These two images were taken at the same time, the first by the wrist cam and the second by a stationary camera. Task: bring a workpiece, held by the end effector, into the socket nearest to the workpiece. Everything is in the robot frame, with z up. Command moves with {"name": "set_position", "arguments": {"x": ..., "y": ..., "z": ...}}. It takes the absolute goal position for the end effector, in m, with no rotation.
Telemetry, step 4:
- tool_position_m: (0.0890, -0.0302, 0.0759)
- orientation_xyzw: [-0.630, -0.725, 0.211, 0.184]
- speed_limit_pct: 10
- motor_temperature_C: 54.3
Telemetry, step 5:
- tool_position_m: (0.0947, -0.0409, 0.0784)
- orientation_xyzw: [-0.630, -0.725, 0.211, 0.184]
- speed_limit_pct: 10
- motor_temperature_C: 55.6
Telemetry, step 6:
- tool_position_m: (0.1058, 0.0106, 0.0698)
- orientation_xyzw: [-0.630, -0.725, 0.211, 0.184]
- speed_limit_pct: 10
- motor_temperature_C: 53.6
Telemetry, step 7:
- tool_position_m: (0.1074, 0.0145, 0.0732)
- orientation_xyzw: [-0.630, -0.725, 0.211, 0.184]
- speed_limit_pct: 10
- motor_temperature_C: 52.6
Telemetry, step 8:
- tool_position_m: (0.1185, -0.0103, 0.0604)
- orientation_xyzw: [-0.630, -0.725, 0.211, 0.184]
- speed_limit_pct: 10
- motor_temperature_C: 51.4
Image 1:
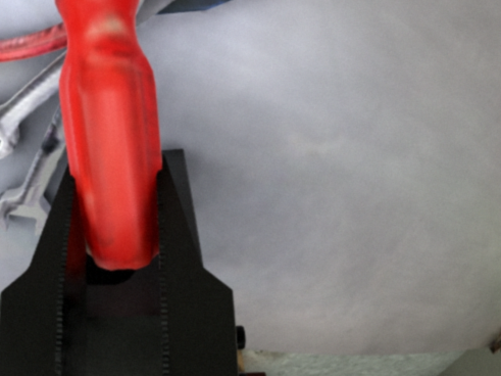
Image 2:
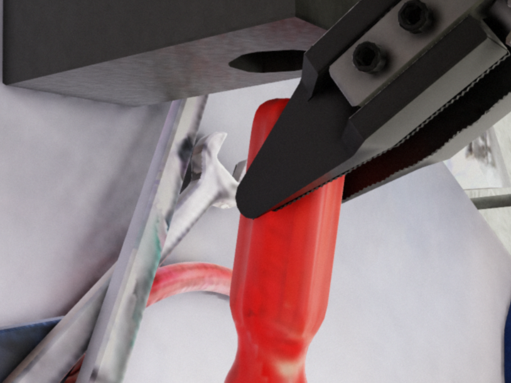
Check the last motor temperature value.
51.4 C
